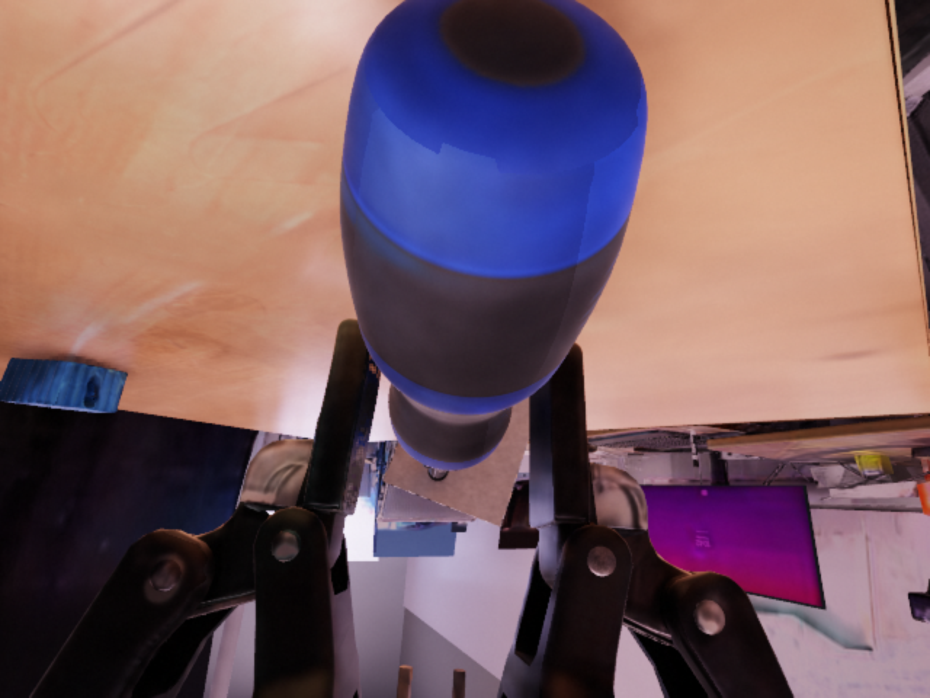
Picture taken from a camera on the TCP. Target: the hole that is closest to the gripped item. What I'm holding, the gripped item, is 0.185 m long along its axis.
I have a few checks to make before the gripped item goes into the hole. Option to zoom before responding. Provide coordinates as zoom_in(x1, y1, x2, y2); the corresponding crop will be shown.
zoom_in(390, 360, 540, 510)
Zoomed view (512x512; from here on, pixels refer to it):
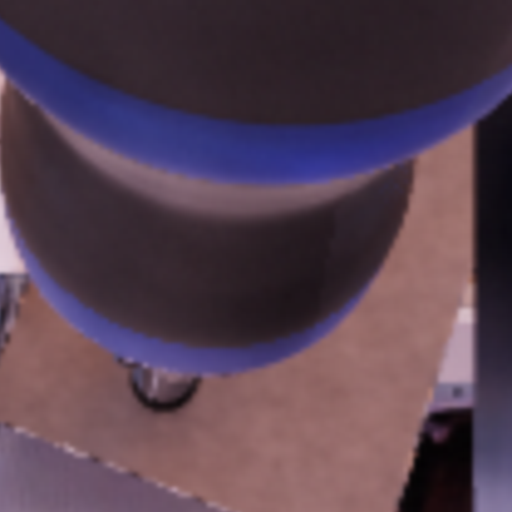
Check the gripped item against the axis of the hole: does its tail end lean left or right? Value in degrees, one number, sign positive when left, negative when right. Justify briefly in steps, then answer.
Leading end at (164, 371)
50 mm back along its center line: (184, 264)
If it were straight, that would be at (173, 343)
The difference has a component of 9.3 px right
At about 9.95 px/mm, that's 9.3 / 9.95 = 0.9 mm
Its tail end leans asin(0.9 / 50) = 1° that way, so its leading end points left
=> -1
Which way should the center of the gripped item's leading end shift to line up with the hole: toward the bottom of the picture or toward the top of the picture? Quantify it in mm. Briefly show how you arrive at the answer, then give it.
Leading end at (164, 371), hole at (165, 375)
Gap along the axis ≈ 1.0 mm
Pushed straight in, it lands at (164, 371)
Its miss has a component of 3.4 px toward the top of the picture
Scale that way ≈ 8.02 px/mm
Offset = 3.4 / 8.02 = 0.4 mm
=> 0.4 mm down
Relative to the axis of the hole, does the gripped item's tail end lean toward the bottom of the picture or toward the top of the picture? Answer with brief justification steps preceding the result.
Leading end at (164, 371)
50 mm back along its center line: (184, 264)
If it were straight, that would be at (173, 343)
The difference has a component of 79.5 px toward the top of the picture
At about 10.22 px/mm, that's 79.5 / 10.22 = 7.8 mm
Its tail end leans asin(7.8 / 50) = 9° that way, so its leading end points toward the bottom of the picture
=> Up
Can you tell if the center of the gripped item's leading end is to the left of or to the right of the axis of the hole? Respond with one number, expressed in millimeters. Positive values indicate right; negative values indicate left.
-0.2
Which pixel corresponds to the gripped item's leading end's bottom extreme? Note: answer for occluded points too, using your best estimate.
(164, 402)
